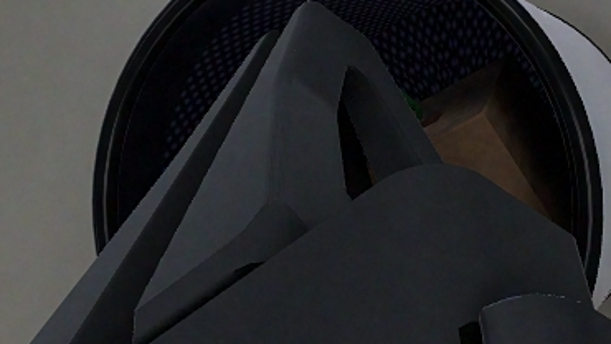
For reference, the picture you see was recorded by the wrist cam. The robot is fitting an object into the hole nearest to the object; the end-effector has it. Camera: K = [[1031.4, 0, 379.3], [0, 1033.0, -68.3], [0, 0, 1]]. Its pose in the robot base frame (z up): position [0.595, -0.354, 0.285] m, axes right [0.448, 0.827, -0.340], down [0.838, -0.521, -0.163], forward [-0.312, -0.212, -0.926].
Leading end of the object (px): (416, 124)
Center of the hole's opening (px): (415, 128)
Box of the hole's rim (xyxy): [385, 108, 445, 148]
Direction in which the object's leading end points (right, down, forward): [0.70, 0.63, 0.34]
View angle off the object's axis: 61 degrees
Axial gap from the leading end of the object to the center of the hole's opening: 1 mm
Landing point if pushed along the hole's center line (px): (420, 131)
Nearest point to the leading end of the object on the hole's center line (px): (411, 122)
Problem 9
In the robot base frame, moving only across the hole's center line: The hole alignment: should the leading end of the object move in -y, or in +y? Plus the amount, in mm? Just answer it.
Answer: -y, 2 mm
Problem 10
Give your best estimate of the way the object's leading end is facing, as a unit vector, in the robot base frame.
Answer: [0.73, 0.18, -0.66]
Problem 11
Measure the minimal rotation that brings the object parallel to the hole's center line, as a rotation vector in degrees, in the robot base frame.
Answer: [-4, -21, -10]
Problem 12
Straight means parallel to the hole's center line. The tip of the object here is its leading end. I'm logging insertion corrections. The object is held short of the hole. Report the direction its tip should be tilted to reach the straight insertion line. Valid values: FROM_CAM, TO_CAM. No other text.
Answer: TO_CAM
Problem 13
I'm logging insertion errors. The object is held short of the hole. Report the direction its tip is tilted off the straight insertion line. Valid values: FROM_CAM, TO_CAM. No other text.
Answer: FROM_CAM
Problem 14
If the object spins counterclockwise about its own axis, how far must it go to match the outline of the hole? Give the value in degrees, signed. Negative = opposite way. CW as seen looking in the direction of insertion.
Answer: 11
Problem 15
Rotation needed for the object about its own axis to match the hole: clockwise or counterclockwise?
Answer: Counterclockwise
